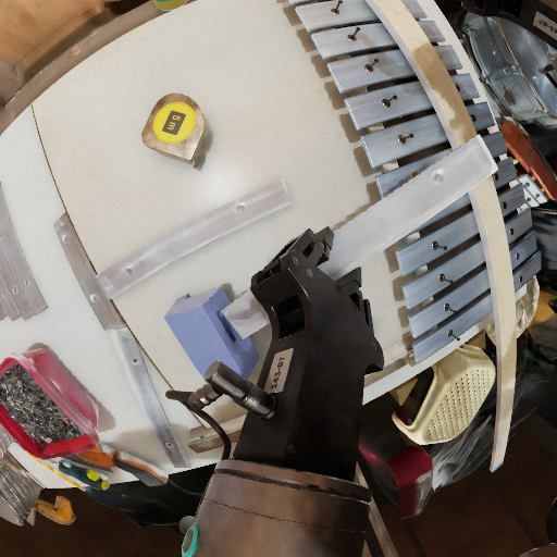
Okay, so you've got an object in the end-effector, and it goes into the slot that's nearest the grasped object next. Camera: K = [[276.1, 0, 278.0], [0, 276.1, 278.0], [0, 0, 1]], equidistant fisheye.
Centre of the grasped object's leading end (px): (232, 324)
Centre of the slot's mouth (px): (226, 326)
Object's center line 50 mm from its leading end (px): (275, 296)
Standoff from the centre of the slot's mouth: 4 mm
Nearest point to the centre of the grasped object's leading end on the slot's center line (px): (229, 326)
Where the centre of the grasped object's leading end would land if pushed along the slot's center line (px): (228, 325)

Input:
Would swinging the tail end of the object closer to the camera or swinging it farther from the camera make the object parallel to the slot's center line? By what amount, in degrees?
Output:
Farther, 3°

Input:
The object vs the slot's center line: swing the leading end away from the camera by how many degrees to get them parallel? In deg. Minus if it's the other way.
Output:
-3

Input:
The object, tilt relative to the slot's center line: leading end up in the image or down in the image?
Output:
Down

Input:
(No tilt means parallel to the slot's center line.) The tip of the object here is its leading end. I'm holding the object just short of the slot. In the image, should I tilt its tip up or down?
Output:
Up

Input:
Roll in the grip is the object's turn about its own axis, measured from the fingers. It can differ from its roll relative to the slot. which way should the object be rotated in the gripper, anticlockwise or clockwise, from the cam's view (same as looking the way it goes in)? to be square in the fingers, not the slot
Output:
anticlockwise

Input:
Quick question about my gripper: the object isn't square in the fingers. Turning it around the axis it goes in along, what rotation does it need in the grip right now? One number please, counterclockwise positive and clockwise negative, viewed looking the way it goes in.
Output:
13°
